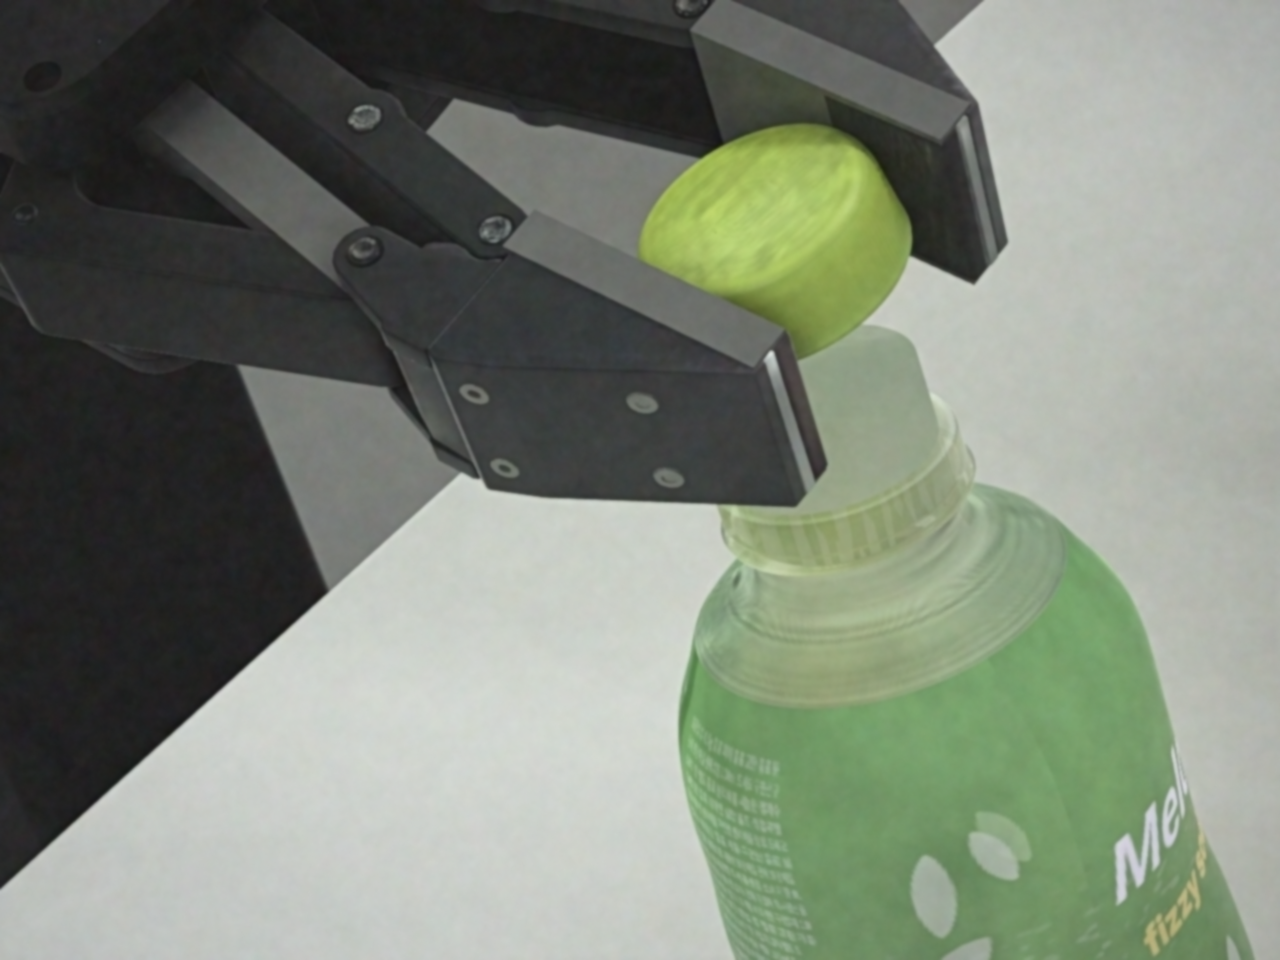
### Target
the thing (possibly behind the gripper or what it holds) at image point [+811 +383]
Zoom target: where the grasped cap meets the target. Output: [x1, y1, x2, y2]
[510, 110, 1010, 610]
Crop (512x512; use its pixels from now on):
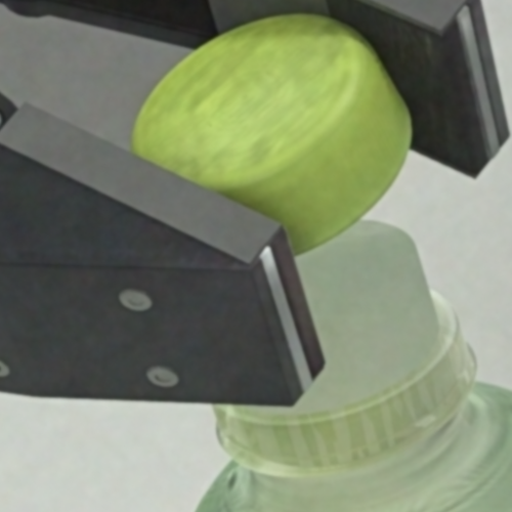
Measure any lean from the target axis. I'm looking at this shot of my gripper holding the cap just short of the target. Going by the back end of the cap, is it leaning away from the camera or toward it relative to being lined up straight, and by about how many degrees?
Toward the camera, 9°
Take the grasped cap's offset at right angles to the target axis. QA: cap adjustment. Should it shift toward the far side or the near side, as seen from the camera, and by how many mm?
Near side, 1 mm
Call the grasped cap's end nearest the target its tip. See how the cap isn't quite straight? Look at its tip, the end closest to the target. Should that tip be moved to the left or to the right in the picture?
Left
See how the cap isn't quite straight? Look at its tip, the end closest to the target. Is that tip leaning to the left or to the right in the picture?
Right
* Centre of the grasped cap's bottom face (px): x=286, y=171
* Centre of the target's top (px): x=308, y=279
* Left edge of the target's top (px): x=199, y=314
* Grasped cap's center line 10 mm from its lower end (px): x=251, y=108
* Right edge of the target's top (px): x=416, y=244
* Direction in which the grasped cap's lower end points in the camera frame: [0.42, 0.67, 0.61]
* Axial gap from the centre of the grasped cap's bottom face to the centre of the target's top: 14 mm
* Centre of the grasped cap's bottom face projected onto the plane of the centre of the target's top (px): x=318, y=272
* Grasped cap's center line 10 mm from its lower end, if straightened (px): x=262, y=96
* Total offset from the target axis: 2 mm
